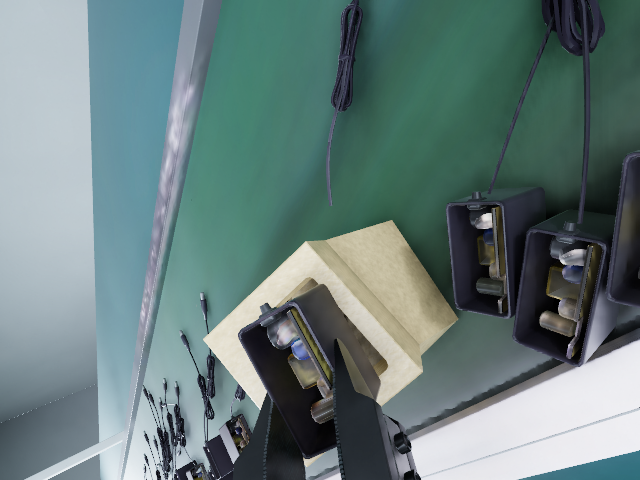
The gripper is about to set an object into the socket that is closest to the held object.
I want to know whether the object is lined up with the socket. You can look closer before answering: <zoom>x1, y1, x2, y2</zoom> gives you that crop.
<zoom>220, 250, 440, 470</zoom>
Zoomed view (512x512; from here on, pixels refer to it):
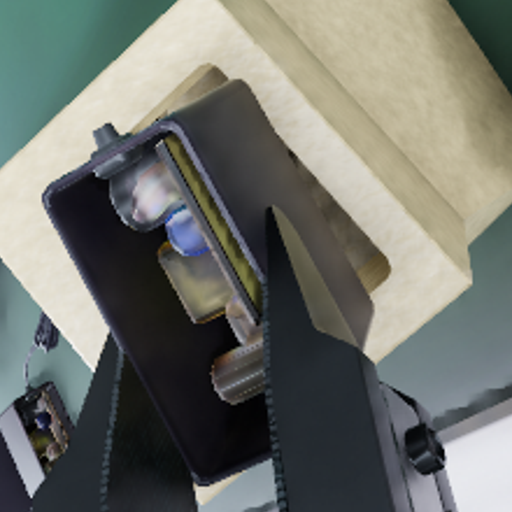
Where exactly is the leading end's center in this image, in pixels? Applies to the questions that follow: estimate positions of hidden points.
[252, 221]
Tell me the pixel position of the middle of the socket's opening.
[246, 210]
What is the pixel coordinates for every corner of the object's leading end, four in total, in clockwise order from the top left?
[131, 137], [244, 71], [381, 312], [260, 370]
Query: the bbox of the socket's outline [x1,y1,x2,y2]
[104, 56, 398, 366]
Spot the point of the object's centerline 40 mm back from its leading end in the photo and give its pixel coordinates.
[184, 304]
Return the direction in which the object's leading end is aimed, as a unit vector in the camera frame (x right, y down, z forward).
[0.27, -0.04, 0.96]
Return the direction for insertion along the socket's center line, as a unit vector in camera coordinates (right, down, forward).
[0.21, -0.01, 0.98]
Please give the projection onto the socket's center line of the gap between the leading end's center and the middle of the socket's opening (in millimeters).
1.3 mm
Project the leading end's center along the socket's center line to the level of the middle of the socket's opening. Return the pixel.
[253, 220]
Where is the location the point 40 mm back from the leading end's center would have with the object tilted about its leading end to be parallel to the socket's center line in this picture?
[199, 297]
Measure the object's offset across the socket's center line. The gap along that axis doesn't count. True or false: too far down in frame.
True
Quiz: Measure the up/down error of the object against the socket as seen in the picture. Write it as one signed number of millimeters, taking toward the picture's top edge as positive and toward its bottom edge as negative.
-1.8 mm
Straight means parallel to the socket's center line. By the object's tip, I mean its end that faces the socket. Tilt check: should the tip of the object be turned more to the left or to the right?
left
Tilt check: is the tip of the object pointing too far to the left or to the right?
right
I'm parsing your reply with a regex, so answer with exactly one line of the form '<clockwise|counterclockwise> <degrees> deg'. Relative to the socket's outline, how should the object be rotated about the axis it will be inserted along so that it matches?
counterclockwise 12 deg
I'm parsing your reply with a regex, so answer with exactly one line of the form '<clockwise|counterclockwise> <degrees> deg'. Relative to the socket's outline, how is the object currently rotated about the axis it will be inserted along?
clockwise 12 deg
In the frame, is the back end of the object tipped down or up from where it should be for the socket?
down
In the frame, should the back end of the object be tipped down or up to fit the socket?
up
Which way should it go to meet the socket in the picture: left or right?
Left
